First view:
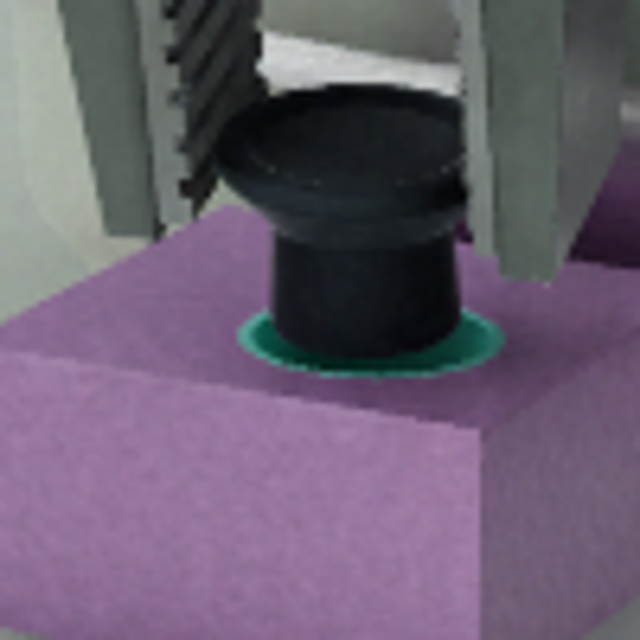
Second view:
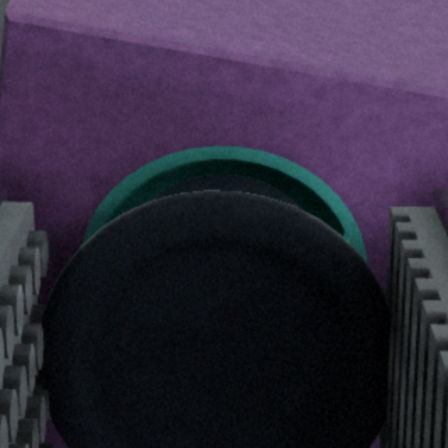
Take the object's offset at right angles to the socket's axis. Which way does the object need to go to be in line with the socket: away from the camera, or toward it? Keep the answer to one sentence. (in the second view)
It needs to go away from the camera.
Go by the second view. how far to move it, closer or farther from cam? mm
farther, 1.6 mm
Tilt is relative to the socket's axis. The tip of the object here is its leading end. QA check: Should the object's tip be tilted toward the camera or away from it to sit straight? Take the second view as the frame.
The tip should be tilted 8° toward the camera.
